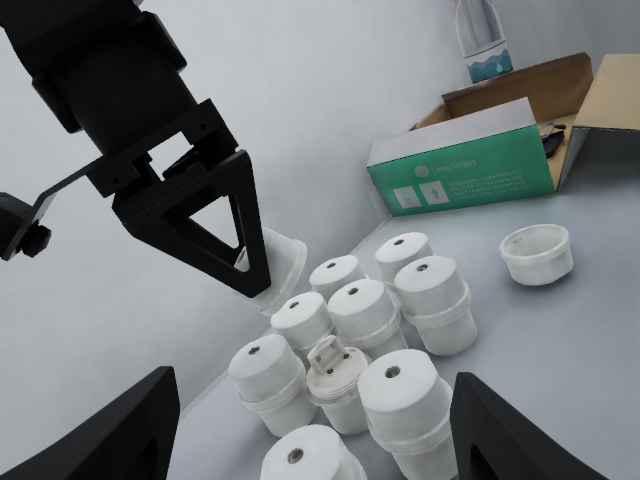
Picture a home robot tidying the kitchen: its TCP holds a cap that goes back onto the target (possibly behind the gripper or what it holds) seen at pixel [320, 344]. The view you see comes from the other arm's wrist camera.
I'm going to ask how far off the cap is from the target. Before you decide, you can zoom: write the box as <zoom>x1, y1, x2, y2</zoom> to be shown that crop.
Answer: <zoom>170, 170, 390, 390</zoom>
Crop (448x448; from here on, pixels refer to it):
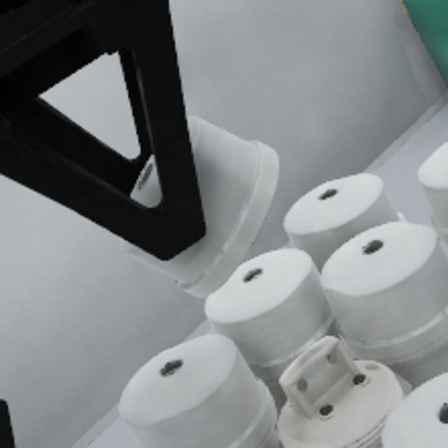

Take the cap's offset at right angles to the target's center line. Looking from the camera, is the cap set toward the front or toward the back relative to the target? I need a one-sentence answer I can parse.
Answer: It is set toward the back.

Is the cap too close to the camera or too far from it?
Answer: Too far

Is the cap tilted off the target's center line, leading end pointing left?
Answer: No

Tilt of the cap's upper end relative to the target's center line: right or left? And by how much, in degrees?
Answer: Left, 33 deg

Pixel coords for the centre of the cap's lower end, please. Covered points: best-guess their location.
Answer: (234, 221)

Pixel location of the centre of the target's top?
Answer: (306, 355)

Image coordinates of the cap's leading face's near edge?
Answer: (249, 251)

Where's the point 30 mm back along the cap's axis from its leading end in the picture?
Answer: (148, 178)

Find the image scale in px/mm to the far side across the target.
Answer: 1.6

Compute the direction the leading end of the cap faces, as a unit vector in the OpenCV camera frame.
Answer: [0.82, 0.46, 0.33]

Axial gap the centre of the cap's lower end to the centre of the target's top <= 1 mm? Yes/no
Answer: No

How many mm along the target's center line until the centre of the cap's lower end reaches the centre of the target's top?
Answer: 52 mm

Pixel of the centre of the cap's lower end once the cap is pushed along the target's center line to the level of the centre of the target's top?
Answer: (304, 352)
